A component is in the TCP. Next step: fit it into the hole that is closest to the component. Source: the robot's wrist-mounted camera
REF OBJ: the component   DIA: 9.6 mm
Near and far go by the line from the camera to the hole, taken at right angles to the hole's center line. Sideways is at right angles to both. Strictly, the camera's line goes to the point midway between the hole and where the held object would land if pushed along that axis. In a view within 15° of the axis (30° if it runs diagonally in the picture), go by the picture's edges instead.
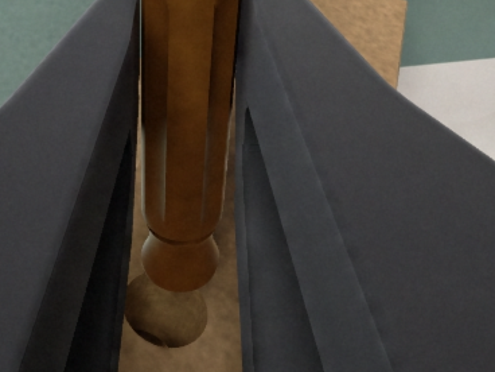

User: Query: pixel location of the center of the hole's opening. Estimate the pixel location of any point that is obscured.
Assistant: (165, 308)

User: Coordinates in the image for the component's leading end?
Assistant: (179, 262)

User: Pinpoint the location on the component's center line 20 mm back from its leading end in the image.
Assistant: (184, 153)

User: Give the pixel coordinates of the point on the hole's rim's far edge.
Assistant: (181, 276)

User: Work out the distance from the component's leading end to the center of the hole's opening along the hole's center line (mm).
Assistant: 5.7

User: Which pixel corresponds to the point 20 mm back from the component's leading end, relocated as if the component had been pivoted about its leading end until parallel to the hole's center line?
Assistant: (229, 160)

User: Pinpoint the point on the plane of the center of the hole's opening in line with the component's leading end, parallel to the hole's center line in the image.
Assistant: (167, 287)

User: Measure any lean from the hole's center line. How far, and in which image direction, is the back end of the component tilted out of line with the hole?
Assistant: 14° to the left

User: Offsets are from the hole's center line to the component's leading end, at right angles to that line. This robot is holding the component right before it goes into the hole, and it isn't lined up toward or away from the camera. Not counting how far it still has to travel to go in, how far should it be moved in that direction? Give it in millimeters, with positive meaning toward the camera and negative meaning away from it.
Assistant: +3.0 mm

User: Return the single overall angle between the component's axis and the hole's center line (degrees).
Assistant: 14
